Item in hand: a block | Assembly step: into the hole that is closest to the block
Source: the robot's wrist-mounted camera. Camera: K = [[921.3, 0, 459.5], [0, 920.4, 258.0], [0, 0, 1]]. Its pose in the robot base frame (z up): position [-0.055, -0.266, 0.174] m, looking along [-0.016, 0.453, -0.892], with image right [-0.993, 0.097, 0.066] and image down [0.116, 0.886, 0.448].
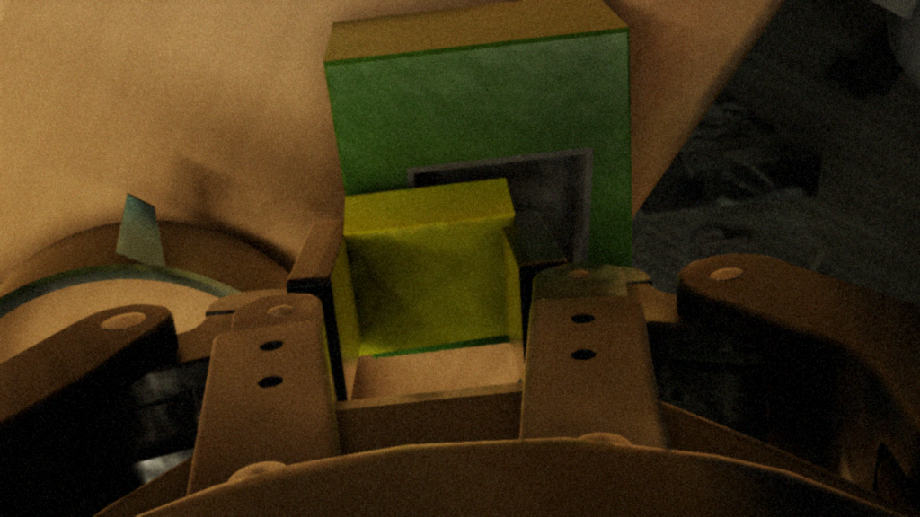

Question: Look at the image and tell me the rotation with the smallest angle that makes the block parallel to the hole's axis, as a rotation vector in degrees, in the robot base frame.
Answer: [6, 0, 0]

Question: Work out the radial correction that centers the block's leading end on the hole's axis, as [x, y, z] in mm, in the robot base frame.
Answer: [-14.1, 0.4, 0.0]

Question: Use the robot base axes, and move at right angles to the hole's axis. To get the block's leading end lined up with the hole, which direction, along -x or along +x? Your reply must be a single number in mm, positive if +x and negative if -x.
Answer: -14

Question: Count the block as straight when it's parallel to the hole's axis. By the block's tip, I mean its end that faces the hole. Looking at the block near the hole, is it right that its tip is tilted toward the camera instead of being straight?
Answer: Yes
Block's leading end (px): [427, 246]
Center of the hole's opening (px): [500, 235]
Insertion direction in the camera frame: [-0.07, -0.45, 0.89]
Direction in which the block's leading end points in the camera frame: [-0.08, -0.54, 0.84]
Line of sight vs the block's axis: 32 deg
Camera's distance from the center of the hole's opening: 17.8 cm
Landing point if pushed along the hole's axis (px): [427, 242]
